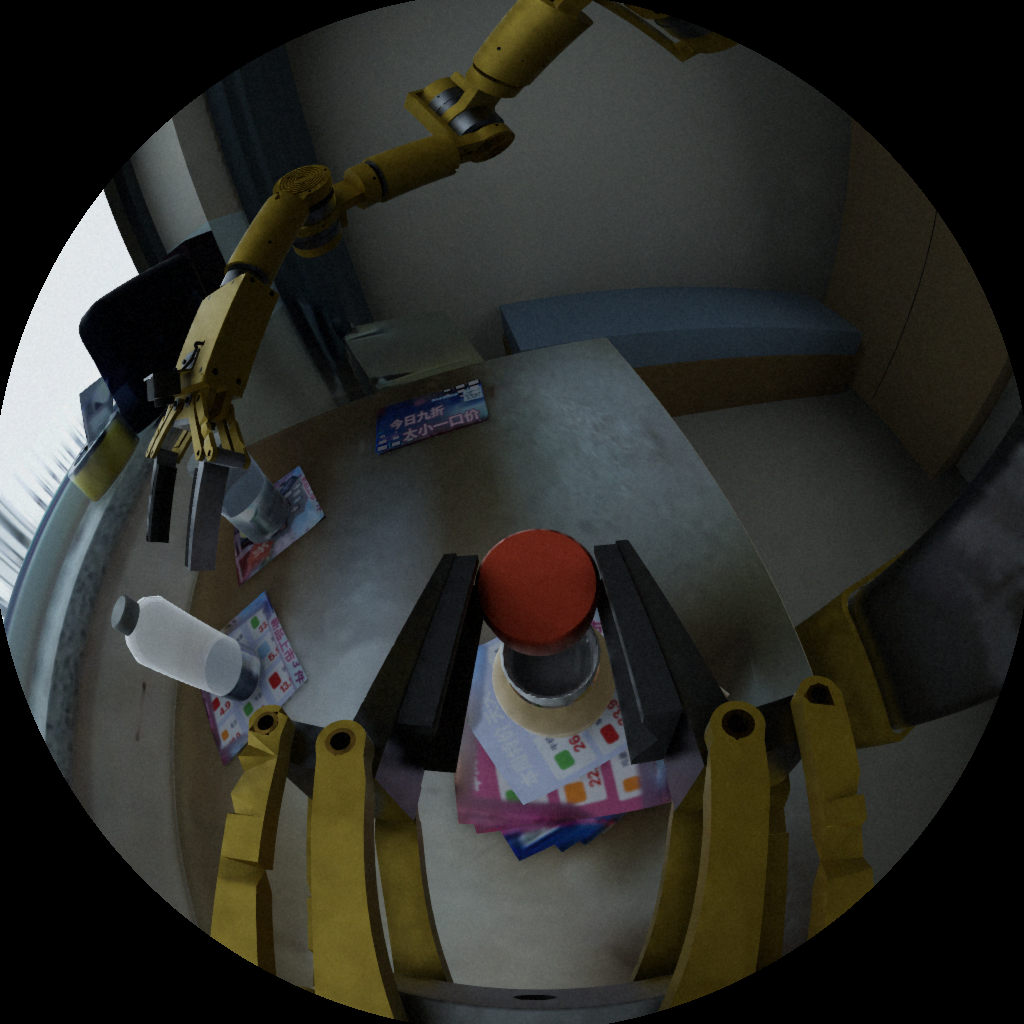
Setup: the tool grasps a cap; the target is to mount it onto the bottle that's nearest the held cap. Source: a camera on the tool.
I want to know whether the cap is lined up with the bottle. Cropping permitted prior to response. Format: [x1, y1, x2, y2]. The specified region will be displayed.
[400, 480, 690, 770]
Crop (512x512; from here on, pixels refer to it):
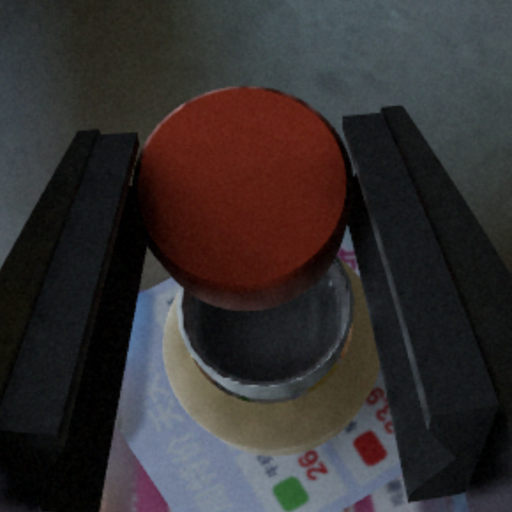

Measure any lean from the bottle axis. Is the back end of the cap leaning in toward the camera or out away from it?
toward

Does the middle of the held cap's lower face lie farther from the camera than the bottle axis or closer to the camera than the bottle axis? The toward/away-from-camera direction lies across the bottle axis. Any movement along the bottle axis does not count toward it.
farther

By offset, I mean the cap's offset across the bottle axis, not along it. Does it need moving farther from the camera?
No.

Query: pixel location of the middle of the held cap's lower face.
x=247, y=214

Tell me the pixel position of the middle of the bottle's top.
x=265, y=304

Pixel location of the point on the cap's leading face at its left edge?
x=152, y=232

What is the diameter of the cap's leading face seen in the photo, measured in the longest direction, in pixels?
194 px

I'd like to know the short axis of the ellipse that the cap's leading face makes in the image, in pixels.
182 px

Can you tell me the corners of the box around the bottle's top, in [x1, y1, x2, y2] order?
[177, 223, 353, 390]

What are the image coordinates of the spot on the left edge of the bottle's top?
x=176, y=320

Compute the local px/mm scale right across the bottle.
5.0

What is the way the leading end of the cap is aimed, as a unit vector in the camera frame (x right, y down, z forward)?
[0.13, 0.52, 0.84]

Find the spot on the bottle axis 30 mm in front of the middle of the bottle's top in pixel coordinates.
x=256, y=260

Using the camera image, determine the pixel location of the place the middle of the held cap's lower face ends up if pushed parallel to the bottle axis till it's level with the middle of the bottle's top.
x=249, y=224
